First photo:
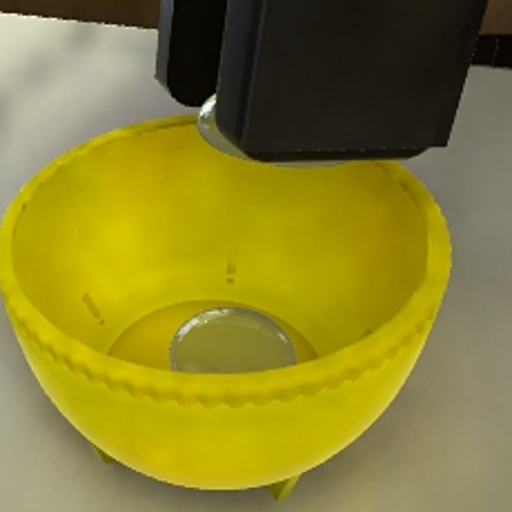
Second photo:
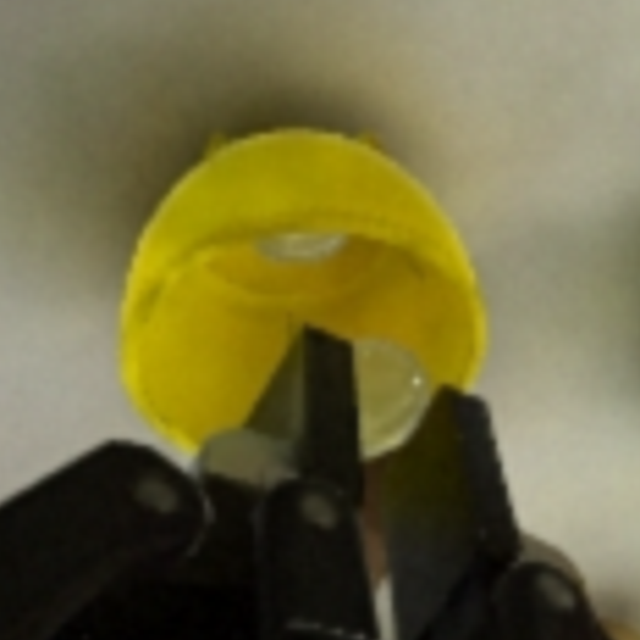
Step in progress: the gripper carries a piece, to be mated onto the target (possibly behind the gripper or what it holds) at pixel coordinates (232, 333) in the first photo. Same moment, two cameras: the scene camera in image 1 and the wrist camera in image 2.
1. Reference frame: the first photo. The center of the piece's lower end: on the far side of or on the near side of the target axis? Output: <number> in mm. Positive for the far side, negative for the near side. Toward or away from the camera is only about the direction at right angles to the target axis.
-3

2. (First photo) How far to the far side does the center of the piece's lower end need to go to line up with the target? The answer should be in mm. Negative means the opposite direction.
3

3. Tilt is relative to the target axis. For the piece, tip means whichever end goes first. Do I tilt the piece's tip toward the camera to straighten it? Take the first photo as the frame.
No.

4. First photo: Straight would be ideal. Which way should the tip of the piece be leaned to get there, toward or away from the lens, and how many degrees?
Away from the lens, 13°

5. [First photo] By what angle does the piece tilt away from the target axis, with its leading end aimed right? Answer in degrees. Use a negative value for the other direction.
-7

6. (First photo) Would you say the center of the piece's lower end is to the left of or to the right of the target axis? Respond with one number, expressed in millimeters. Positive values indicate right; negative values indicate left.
5

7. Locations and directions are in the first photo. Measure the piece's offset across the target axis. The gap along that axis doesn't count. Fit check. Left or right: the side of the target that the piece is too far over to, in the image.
Right
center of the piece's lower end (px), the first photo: x=280, y=146
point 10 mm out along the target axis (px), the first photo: x=233, y=287
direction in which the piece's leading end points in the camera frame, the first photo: [-0.04, 0.88, 0.48]
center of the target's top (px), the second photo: x=302, y=235
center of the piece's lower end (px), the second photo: x=363, y=389
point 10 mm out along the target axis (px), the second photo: x=307, y=275
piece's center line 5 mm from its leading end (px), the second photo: x=366, y=408
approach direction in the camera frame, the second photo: [-0.19, -0.70, 0.69]
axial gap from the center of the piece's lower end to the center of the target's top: 36 mm
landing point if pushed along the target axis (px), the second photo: x=337, y=230
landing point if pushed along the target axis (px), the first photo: x=265, y=352
